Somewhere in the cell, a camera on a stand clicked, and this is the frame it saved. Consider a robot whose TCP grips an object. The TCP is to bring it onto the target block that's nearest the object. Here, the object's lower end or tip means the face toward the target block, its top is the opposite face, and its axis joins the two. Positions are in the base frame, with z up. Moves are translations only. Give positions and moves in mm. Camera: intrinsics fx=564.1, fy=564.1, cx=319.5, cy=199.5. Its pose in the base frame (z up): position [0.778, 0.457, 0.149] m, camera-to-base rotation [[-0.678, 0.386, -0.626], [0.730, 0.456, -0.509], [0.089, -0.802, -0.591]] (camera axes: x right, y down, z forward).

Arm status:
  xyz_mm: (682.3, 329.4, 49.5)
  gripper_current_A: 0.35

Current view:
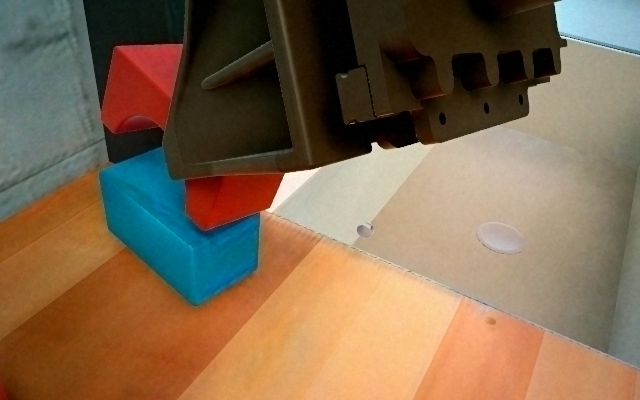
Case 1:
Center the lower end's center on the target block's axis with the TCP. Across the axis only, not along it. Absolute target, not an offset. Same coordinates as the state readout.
(685.2, 328.2, 49.5)
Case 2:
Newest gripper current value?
0.35 A
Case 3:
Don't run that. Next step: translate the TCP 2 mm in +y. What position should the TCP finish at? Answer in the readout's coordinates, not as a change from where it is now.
(682.3, 331.4, 49.5)
